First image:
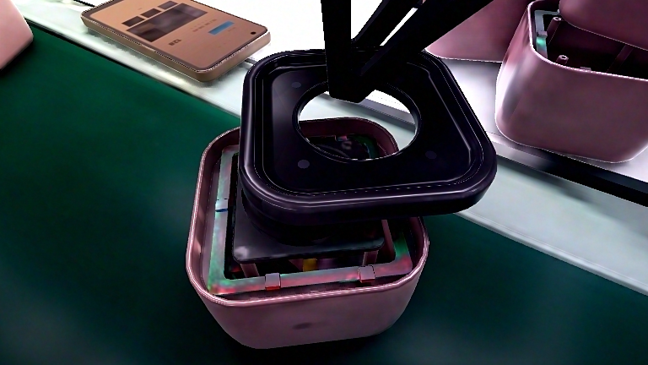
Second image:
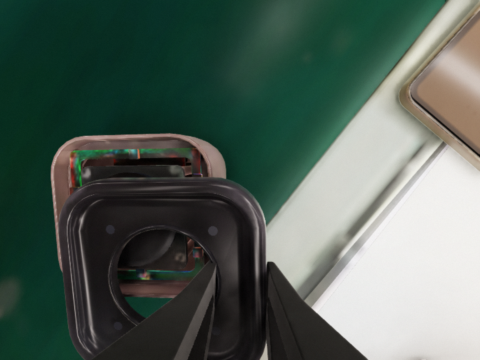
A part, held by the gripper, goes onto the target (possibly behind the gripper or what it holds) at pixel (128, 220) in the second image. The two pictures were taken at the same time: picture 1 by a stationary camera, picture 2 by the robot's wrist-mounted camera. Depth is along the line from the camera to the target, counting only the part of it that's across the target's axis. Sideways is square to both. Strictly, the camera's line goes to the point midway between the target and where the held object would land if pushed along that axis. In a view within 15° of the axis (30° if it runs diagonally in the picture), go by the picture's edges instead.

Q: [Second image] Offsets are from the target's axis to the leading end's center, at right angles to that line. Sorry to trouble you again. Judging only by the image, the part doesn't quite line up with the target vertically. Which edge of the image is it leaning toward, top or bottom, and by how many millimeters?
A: Bottom, 31.3 mm
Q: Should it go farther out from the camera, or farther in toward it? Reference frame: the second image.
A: Farther out from the camera, 2.7 mm.
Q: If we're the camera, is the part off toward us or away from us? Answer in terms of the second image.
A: toward us
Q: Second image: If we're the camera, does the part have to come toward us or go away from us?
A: away from us
